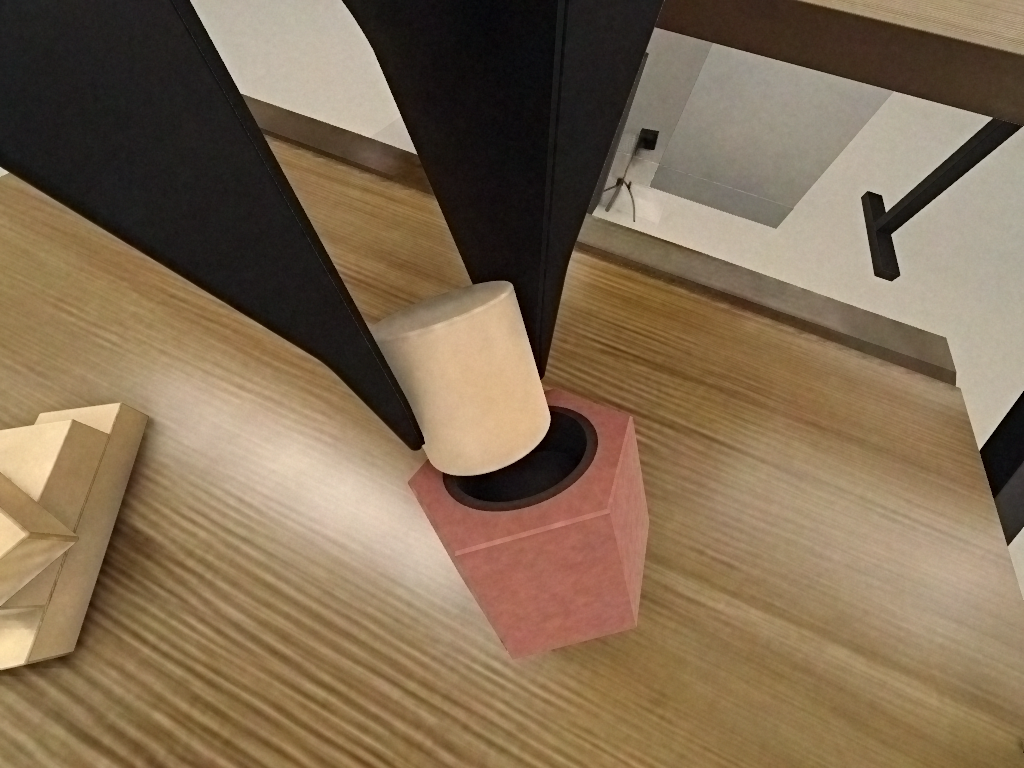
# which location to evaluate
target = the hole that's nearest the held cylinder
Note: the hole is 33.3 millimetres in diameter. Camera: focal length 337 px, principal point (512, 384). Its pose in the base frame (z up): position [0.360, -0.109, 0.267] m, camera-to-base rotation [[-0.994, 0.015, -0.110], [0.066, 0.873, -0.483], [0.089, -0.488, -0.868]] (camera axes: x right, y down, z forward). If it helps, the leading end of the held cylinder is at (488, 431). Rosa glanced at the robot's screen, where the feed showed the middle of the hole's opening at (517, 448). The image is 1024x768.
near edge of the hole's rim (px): (537, 495)
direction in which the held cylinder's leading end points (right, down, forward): [0.29, 0.85, 0.44]
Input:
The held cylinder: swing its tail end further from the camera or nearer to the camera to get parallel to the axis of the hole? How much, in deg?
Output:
further, 1°
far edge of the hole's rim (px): (503, 416)
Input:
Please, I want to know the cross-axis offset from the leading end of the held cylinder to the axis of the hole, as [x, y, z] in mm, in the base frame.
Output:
[-4.6, -1.2, 1.1]
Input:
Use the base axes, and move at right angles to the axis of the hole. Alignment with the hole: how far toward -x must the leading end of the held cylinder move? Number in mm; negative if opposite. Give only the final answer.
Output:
+4.6
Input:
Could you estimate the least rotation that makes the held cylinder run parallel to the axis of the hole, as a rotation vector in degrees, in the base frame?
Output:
[1, 0, 0]
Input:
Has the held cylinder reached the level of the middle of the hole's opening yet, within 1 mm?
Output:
no
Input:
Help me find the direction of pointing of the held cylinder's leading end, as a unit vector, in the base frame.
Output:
[-0.32, 0.55, -0.77]
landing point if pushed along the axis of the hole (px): (498, 455)
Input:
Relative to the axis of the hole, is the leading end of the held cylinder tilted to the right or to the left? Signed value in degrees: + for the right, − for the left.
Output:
0
